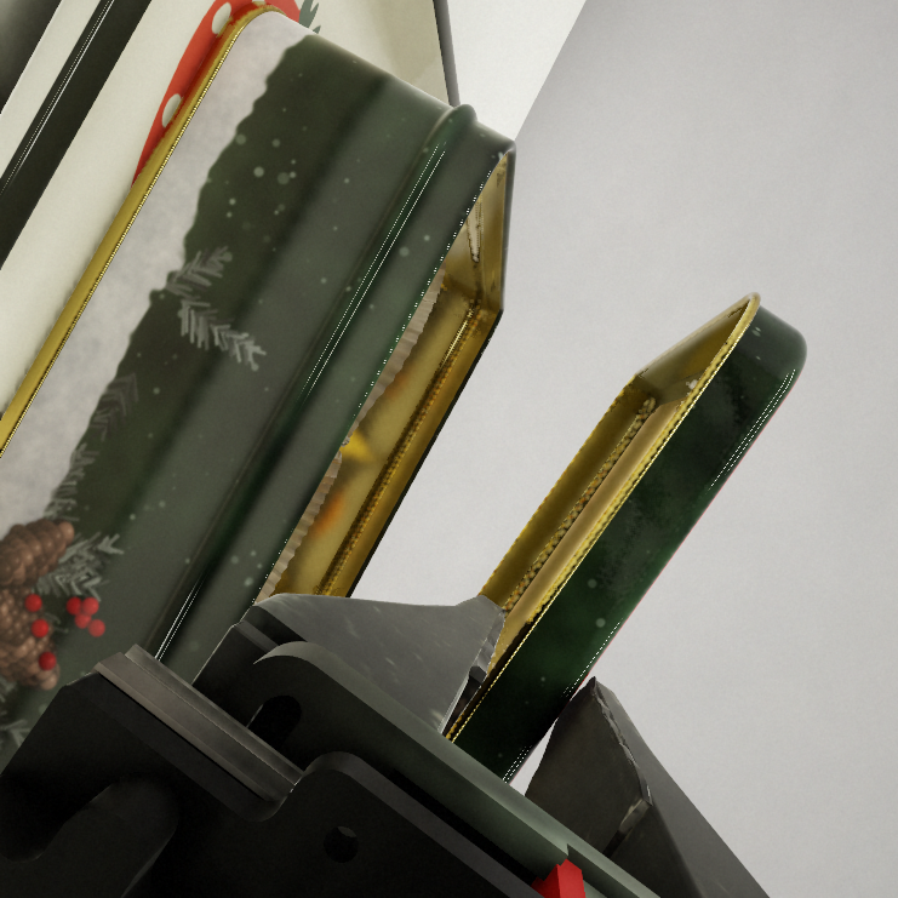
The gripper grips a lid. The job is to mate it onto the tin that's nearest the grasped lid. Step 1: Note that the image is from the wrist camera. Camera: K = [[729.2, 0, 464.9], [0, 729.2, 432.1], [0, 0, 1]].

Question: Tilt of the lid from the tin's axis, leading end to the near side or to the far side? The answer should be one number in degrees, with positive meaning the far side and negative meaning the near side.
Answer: 0.3
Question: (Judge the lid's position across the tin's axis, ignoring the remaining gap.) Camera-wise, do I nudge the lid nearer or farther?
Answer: nearer
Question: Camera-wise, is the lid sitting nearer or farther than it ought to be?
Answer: farther
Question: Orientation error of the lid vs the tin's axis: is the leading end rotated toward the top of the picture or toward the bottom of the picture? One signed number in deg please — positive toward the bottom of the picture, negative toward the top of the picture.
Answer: -6.9
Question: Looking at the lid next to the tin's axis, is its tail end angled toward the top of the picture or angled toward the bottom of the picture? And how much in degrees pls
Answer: down, 6.9°
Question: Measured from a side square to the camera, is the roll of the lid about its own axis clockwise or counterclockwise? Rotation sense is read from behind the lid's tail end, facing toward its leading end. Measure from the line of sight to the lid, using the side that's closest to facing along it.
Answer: counterclockwise
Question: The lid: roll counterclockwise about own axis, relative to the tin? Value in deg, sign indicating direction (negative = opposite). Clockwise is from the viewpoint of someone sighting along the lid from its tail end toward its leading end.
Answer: 2.3
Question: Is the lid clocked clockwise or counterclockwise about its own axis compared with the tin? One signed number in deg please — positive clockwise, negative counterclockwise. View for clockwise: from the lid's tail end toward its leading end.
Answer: -2.3
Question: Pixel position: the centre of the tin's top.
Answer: [372, 504]
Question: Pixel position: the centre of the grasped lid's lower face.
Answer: [508, 578]
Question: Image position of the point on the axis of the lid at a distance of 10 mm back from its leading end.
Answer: [535, 597]
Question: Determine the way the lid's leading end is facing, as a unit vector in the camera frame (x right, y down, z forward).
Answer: [-0.81, -0.57, 0.08]
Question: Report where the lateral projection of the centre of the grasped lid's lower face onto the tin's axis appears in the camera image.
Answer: [510, 580]
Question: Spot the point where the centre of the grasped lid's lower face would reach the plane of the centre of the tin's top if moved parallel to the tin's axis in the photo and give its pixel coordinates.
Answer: [376, 505]
